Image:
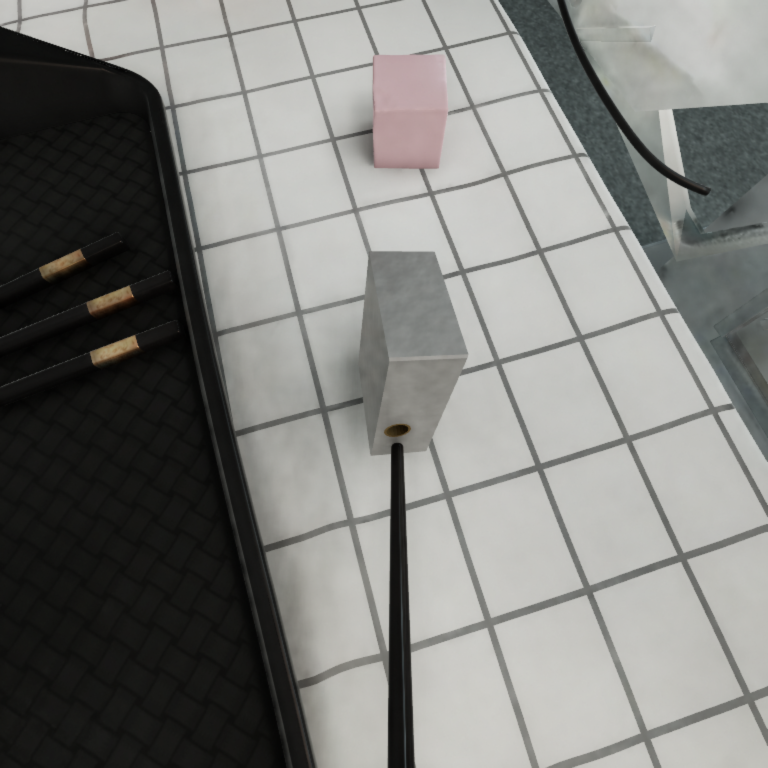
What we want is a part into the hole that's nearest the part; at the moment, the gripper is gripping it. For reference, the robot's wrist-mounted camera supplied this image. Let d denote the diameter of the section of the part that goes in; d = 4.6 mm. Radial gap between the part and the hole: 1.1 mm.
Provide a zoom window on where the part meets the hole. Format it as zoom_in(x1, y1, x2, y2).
zoom_in(360, 400, 470, 510)
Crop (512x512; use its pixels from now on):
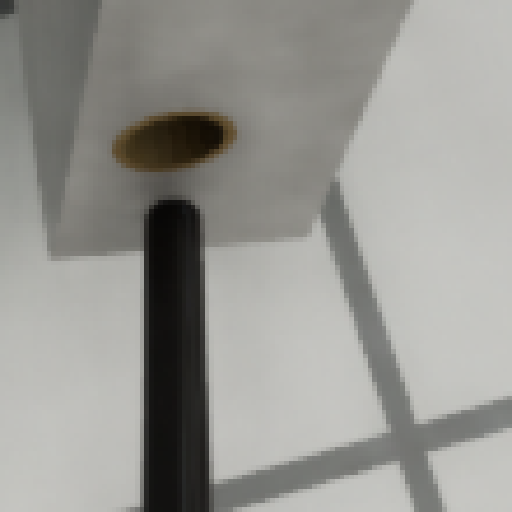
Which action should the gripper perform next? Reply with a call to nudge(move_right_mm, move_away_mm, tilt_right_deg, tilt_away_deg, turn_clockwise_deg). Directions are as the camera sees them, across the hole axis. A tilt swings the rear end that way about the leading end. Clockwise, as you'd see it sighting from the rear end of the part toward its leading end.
nudge(0.8, -9.2, 8, 5, 0)
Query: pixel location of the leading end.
(173, 207)
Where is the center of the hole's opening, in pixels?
(174, 141)
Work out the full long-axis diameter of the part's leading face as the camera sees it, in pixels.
58
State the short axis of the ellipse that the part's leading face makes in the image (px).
29
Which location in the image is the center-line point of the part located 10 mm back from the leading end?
(175, 338)
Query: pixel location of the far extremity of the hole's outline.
(178, 165)
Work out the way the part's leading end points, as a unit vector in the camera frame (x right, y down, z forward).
[0.01, -0.79, 0.62]
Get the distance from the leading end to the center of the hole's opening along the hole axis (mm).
0.4
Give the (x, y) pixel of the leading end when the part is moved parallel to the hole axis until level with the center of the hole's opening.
(172, 202)
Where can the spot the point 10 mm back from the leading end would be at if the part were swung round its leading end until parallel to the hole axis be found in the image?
(196, 341)
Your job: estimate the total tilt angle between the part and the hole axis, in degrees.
9
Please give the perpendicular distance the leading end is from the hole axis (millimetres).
9.2
